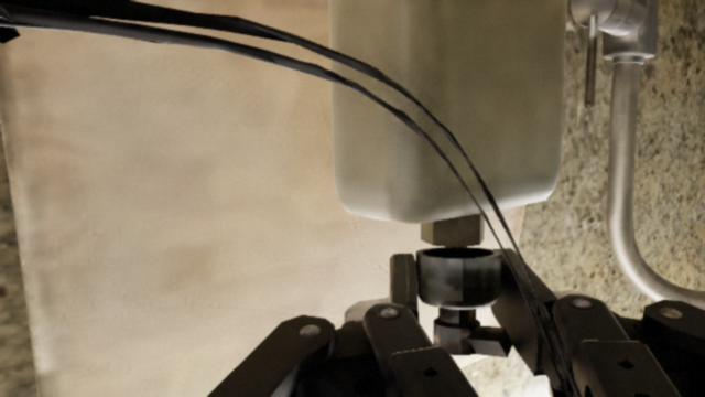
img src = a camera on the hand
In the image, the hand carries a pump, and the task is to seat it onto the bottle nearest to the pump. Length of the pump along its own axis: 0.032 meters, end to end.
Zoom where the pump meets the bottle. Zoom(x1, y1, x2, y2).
zoom(360, 217, 540, 397)
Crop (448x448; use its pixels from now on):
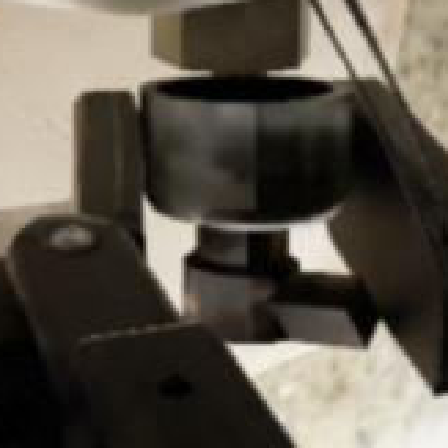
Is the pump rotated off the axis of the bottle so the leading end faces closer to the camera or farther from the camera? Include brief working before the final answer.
Leading end at (243, 83)
30 mm back along its center line: (240, 322)
If it were straight, that would be at (238, 314)
The difference has a component of 9.3 px closer to the camera
At about 3.5 px/mm, that's 9.3 / 3.5 = 2.7 mm
Its back end leans asin(2.7 / 30) = 5° that way, so its leading end points farther from the camera
So: Farther
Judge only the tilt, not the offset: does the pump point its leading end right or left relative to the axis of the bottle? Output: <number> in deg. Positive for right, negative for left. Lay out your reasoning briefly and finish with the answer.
Leading end at (243, 83)
30 mm back along its center line: (240, 322)
If it were straight, that would be at (238, 314)
The difference has a component of 1.3 px right
At about 8.18 px/mm, that's 1.3 / 8.18 = 0.2 mm
Its back end leans asin(0.2 / 30) = 0° that way
So: 0
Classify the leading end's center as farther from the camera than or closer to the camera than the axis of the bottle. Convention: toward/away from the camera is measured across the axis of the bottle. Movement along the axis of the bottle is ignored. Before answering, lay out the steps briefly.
Leading end at (243, 83), bottle at (229, 55)
Gap along the axis ≈ 2.1 mm
Pushed straight on, it lands at (243, 66)
Its miss has a component of 10.9 px closer to the camera
Scale that way ≈ 1.96 px/mm
Offset = 10.9 / 1.96 = 5.6 mm
So: Closer
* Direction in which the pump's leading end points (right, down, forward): [0.00, -1.00, -0.08]
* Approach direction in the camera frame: [-0.01, -0.99, -0.16]
